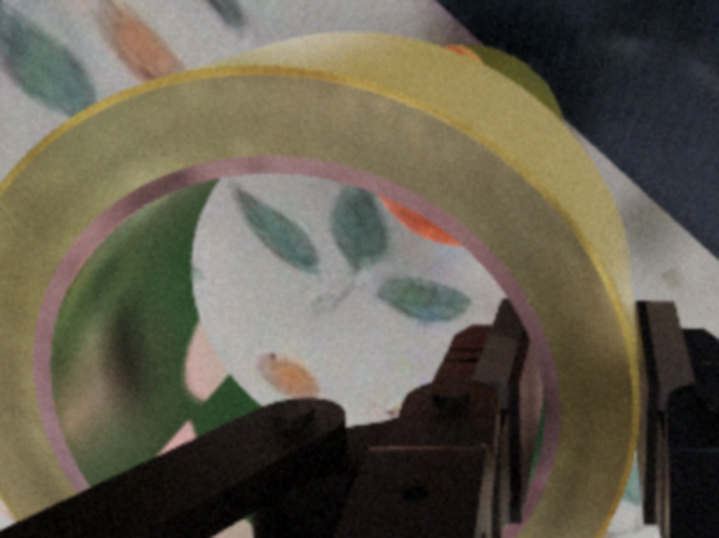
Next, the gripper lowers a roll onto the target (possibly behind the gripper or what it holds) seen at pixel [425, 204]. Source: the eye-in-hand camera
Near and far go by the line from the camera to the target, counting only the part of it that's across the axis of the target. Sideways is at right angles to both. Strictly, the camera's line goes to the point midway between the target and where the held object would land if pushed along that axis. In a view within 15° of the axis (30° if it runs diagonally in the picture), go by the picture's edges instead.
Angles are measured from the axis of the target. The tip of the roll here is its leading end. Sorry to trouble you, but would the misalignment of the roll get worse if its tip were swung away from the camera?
Yes
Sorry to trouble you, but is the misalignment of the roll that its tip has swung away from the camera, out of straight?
Yes
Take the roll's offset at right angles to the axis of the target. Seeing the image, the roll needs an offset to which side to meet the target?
The left
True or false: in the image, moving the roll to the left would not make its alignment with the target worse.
True
